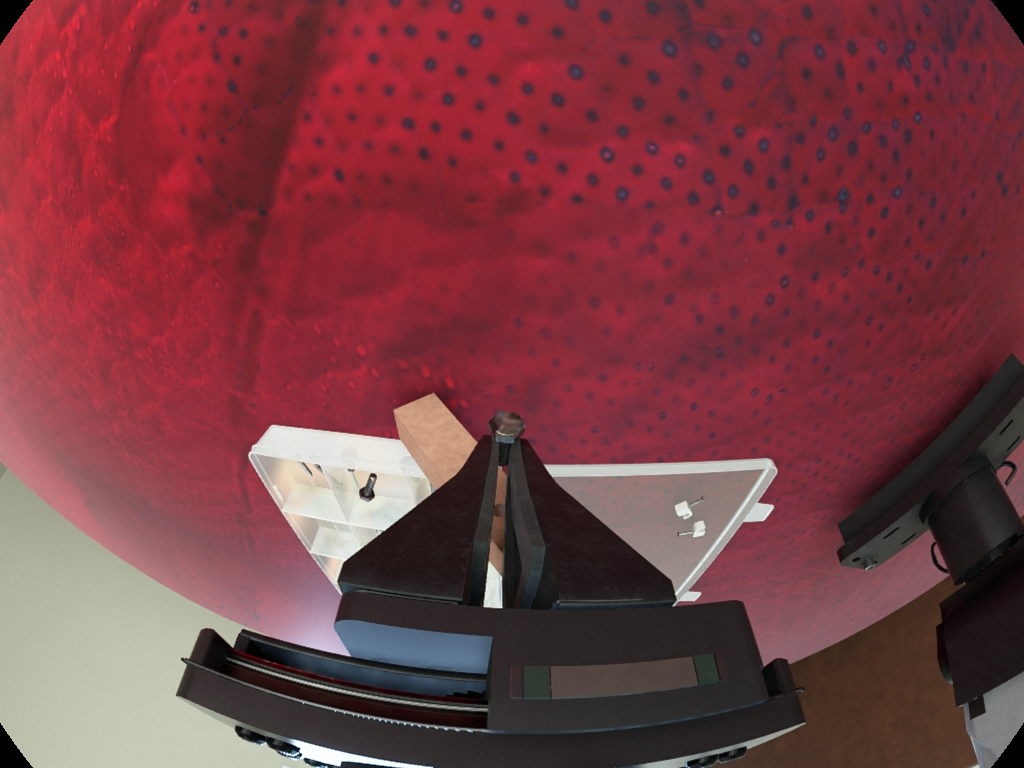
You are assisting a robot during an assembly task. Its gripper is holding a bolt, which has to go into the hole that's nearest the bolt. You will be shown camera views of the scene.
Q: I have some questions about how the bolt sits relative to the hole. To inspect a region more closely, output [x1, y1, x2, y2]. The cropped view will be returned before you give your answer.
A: [450, 400, 610, 560]
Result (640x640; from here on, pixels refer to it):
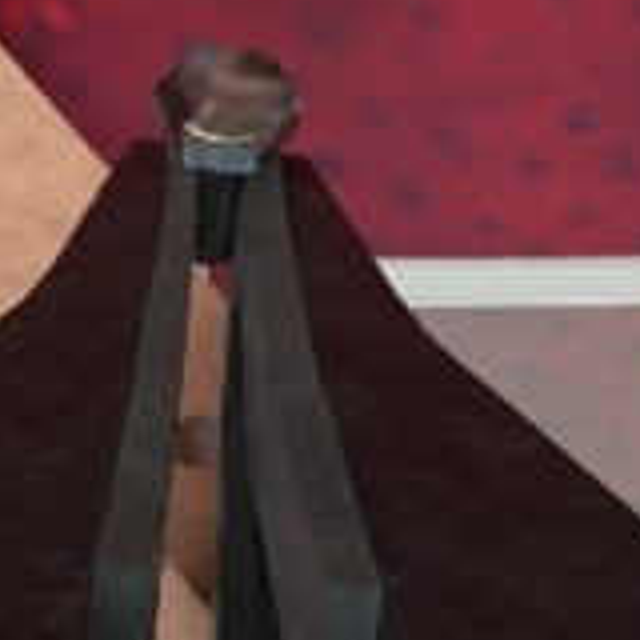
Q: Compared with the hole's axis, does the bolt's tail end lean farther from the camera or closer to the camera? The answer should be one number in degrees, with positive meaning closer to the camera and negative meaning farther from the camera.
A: 6
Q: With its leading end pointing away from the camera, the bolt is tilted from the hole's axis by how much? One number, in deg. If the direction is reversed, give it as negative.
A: 6
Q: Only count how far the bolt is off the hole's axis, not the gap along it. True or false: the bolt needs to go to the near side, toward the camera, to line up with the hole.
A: True
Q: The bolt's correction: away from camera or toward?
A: Toward the camera.
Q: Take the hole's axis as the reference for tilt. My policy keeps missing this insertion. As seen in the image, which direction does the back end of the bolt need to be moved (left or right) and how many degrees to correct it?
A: Left, 4 degrees
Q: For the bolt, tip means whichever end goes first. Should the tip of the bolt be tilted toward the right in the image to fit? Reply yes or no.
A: yes
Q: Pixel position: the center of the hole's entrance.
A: [200, 442]
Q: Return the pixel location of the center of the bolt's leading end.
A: [208, 246]
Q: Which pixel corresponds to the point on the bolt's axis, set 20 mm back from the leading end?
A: [228, 95]
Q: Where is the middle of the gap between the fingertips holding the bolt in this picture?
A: [213, 199]
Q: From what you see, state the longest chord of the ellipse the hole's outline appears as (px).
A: 66 px
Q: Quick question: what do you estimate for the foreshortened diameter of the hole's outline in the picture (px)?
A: 54 px
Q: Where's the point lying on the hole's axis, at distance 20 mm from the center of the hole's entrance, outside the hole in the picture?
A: [201, 313]
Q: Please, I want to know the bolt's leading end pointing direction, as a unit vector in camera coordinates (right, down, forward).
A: [-0.09, 0.70, 0.70]
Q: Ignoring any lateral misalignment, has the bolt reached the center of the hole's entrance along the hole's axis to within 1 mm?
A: no
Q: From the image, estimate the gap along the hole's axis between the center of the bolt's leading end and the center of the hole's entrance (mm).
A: 26.1 mm
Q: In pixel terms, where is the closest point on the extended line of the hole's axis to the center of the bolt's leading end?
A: [201, 268]
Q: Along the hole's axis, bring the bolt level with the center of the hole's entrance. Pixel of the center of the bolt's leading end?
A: [207, 421]
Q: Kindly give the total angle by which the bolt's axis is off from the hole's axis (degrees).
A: 7°
